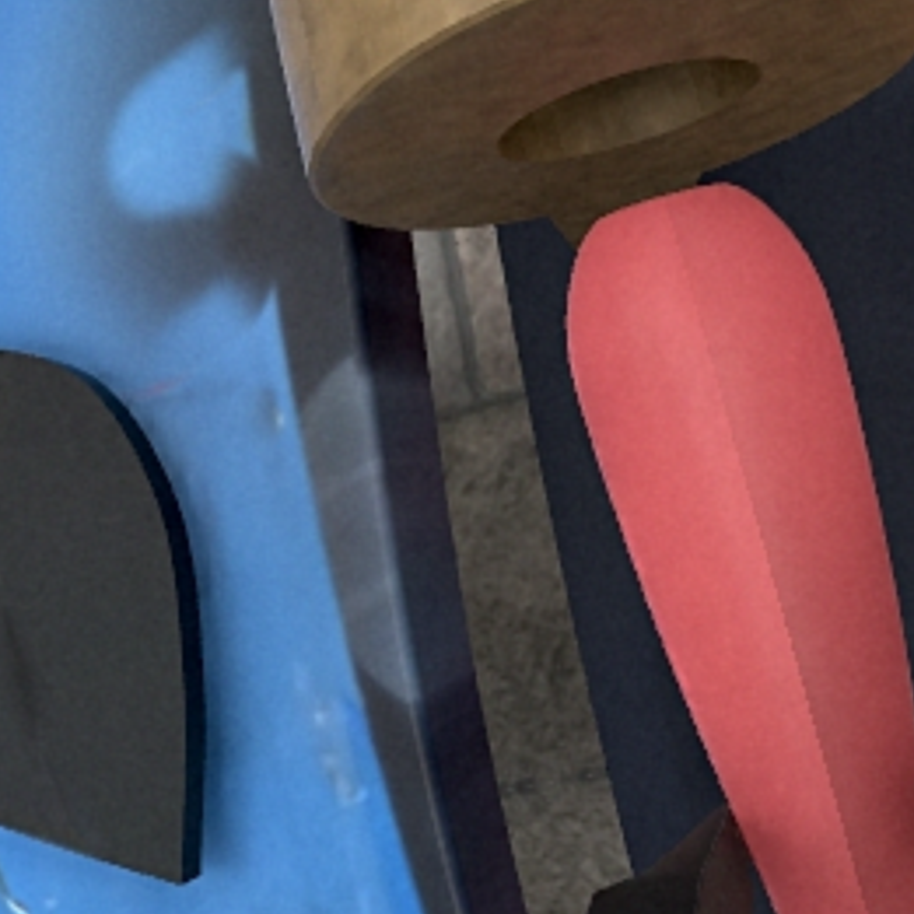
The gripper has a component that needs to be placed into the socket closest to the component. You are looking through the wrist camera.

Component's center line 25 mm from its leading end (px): (721, 403)
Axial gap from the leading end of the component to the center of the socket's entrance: 10.5 mm
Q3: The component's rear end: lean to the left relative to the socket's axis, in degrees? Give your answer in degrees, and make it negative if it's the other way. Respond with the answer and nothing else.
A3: 0
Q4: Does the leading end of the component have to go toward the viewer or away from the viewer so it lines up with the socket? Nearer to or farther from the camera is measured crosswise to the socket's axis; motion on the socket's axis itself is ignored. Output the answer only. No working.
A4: Toward
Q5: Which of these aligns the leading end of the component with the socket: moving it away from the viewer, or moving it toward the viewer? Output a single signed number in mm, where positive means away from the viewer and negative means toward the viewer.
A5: -4.7
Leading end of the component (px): (660, 201)
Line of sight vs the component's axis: 80 degrees
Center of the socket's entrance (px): (629, 111)
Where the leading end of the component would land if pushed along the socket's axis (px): (636, 122)
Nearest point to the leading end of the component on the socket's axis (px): (654, 193)
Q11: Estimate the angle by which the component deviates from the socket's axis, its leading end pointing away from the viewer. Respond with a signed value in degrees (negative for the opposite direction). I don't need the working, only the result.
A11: -5
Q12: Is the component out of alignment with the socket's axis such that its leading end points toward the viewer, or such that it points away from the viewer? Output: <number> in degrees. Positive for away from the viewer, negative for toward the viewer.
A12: -5
